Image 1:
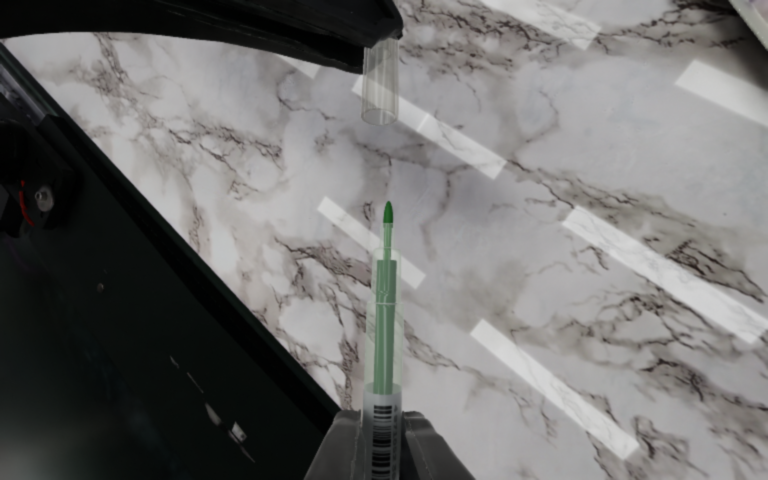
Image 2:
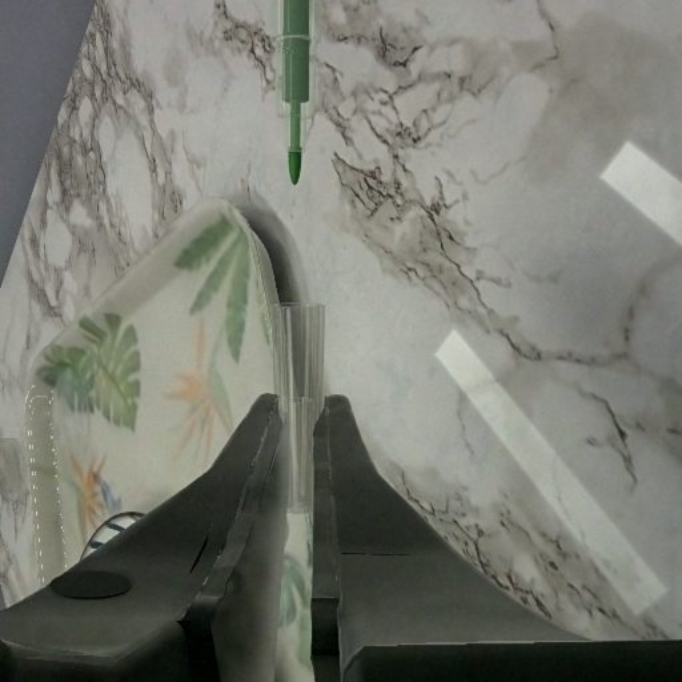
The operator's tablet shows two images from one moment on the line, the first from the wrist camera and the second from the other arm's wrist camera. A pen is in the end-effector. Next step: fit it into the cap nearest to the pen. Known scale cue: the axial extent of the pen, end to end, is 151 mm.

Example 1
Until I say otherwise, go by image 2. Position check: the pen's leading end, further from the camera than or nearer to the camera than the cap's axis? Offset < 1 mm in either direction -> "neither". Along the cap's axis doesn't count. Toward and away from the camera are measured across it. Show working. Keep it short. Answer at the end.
Image 2: leading end at [294, 185], cap at [298, 305]
Image 1: leading end at [388, 200], cap at [379, 117]
Let g be the gap along the axis, d the offset away from image 2's camera, and s the offset to the right in image 2
s ≈ -0.7 mm
In image 2 it looks 23.4 mm out along the axis: 1.0 g + 0.08 d = 23.4
In image 1 it looks 3.1 mm across the axis (right is positive): 0.97 d - 0.25 s = 3.1
Solving: g = 23.2 mm, d = 3.0 mm
So: Further

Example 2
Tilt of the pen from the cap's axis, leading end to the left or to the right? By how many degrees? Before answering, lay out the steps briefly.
Leading end at [294, 185]
30 mm back along its center line: [296, 24]
If it were straight, that would be at [294, 24]
The difference has a component of 1.8 px to the right
At about 5.28 px/mm, that's 1.8 / 5.28 = 0.3 mm
Its rear end leans asin(0.3 / 30) = 1° that way, so its leading end points to the left
So: Left, 1°
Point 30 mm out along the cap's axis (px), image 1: [376, 225]
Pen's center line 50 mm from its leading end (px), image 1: [382, 394]
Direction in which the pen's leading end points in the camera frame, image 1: [0.03, -0.99, 0.10]
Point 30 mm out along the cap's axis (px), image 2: [298, 147]
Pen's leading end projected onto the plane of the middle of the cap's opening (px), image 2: [294, 304]
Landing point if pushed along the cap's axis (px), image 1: [390, 118]

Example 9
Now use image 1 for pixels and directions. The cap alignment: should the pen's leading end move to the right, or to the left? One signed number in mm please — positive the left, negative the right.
3.1

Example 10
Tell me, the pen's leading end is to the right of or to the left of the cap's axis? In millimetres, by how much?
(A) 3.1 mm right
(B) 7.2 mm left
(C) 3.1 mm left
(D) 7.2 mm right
A
